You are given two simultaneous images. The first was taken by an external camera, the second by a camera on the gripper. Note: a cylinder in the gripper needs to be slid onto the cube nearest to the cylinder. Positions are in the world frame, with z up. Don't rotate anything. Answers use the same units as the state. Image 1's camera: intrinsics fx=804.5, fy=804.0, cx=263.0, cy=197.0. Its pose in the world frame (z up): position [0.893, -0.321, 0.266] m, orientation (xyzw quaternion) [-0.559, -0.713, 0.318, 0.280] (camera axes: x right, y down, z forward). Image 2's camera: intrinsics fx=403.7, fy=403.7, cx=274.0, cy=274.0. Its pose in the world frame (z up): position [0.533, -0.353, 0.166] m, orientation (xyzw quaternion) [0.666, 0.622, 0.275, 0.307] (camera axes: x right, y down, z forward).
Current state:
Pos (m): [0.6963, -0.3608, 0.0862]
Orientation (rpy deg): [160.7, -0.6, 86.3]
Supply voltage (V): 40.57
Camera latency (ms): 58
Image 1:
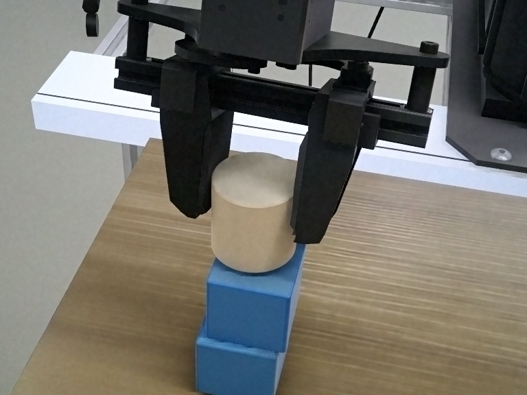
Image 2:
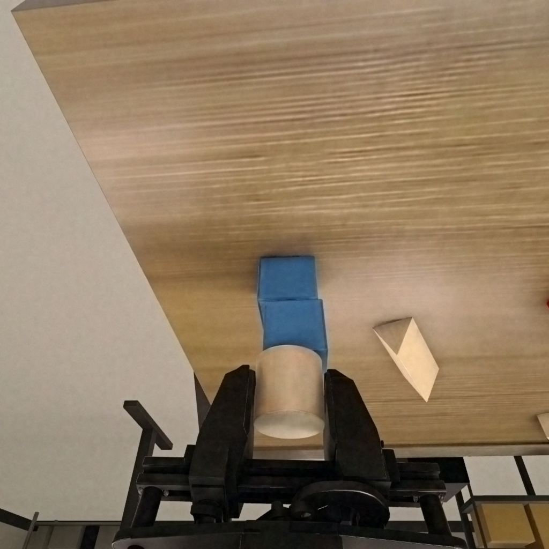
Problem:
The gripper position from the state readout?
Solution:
[0.6963, -0.3608, 0.0862]
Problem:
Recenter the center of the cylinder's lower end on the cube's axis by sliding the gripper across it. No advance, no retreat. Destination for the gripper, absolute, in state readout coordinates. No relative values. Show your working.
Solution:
Now at [0.6963, -0.3608, 0.0862]
Move by [0.0066, 0.0030, 0.0000]
x: 0.6963 + 0.0066 = 0.7029
y: -0.3608 + 0.0030 = -0.3578
z: 0.0862 + 0.0000 = 0.0862
Final answer: [0.7029, -0.3578, 0.0862]
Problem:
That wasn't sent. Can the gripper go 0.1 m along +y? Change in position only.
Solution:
[0.0000, 0.1000, 0.0000]
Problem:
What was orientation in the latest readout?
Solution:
[160.7, -0.6, 86.3]
